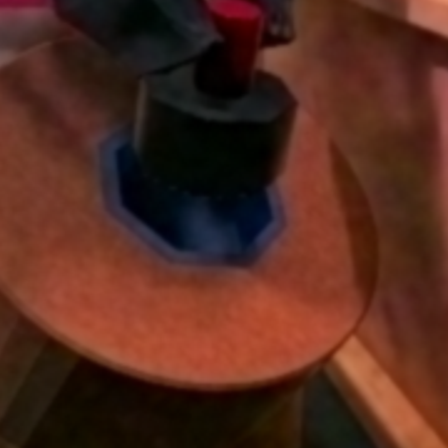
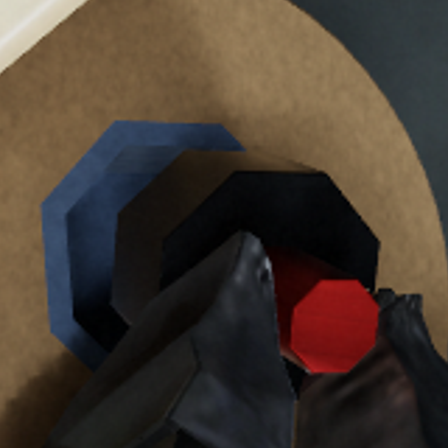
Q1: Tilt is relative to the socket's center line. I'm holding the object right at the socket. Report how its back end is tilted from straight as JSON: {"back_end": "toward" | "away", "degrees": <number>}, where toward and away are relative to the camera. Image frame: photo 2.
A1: {"back_end": "toward", "degrees": 13}
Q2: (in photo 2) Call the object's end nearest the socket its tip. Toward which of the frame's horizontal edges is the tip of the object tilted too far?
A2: Toward the top edge
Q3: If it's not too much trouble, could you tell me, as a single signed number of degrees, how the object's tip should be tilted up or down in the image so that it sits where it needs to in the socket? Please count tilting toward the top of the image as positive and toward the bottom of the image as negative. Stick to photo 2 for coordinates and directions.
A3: -19°
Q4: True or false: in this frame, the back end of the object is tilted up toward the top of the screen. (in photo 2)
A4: False
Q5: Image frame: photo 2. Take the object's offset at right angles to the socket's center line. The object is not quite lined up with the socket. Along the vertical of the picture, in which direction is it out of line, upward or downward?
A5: Downward
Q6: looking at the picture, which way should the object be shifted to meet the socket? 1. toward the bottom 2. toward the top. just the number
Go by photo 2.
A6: 2
